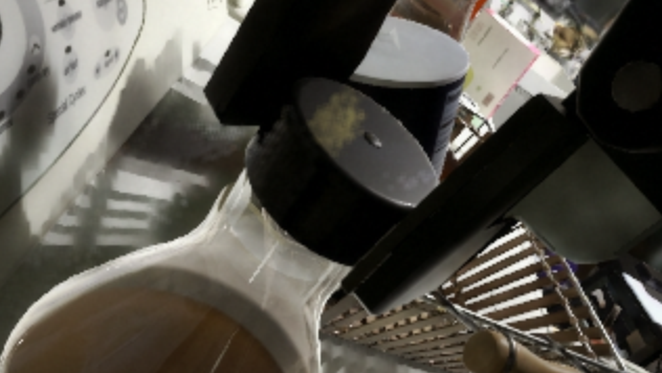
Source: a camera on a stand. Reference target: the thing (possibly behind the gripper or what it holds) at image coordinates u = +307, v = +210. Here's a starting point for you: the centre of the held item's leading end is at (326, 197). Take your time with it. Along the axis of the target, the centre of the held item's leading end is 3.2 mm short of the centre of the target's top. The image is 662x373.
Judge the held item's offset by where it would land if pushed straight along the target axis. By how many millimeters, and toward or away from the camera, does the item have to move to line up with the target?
1.7 mm toward the camera.
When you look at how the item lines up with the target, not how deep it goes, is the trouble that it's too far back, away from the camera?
Yes
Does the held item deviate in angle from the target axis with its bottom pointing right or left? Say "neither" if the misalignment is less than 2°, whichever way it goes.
Left
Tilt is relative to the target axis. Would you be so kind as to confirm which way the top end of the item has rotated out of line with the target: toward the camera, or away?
Toward
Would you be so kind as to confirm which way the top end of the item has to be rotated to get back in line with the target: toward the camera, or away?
Away
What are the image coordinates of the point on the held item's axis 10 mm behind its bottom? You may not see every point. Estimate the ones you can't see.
(361, 156)
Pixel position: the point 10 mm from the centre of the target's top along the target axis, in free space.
(339, 166)
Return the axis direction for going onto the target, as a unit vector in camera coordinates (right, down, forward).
[-0.56, 0.65, 0.51]
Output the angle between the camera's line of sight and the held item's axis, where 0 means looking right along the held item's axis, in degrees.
58°
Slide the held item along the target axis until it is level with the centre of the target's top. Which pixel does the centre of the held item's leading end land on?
(316, 210)
